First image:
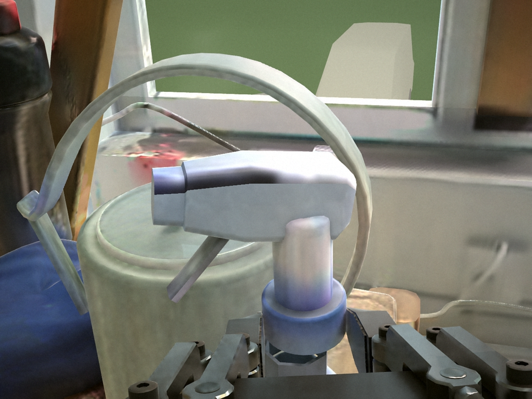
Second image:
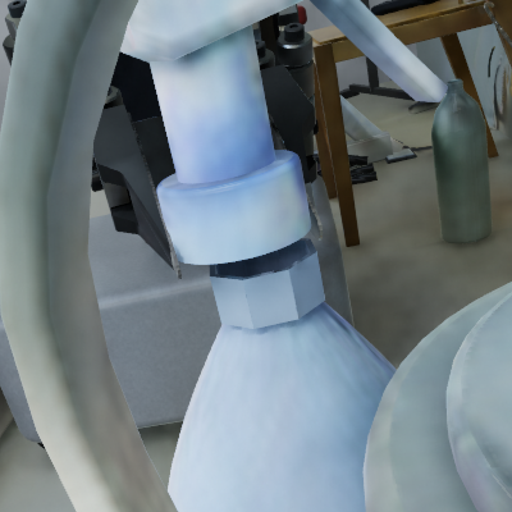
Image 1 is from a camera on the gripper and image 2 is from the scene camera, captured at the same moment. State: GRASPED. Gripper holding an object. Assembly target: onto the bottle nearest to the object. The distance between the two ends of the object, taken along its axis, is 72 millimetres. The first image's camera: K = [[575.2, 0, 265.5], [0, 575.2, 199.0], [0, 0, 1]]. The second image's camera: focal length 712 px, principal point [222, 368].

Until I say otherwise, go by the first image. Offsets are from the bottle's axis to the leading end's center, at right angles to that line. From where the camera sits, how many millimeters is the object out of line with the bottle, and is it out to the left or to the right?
3.8 mm, to the right

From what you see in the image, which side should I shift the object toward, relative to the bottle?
The left

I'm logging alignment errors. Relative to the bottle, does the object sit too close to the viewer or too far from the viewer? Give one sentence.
It sits too far from the viewer.

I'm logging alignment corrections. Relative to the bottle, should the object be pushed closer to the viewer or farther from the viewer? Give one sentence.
It should be pushed closer to the viewer.

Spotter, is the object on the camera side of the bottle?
No
